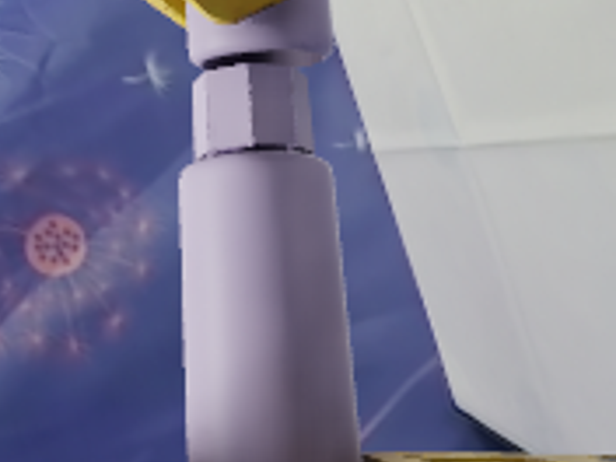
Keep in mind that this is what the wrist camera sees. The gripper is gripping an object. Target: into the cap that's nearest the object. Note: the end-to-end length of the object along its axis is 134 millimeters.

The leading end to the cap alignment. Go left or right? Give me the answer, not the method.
right
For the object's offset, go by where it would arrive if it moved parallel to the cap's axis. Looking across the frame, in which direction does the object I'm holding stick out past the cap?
To the left.
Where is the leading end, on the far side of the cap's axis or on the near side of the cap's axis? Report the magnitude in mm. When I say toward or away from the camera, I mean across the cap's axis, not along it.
Can't tell exactly from this view: somewhere between 4.0 mm to the near side and 9.0 mm to the far side. I'd look again from closer, or from another side.
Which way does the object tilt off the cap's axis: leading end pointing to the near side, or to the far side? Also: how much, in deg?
far side, 8°
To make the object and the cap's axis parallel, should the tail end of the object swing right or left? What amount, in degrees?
0°
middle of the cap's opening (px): (262, 61)
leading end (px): (249, 81)
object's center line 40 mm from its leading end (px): (268, 379)
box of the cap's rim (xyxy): [200, 49, 324, 72]
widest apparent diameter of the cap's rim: 124 px
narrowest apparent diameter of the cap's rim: 21 px
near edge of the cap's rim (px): (262, 50)
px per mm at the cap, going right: 6.8
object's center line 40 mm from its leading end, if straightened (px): (270, 374)
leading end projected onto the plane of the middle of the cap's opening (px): (248, 62)
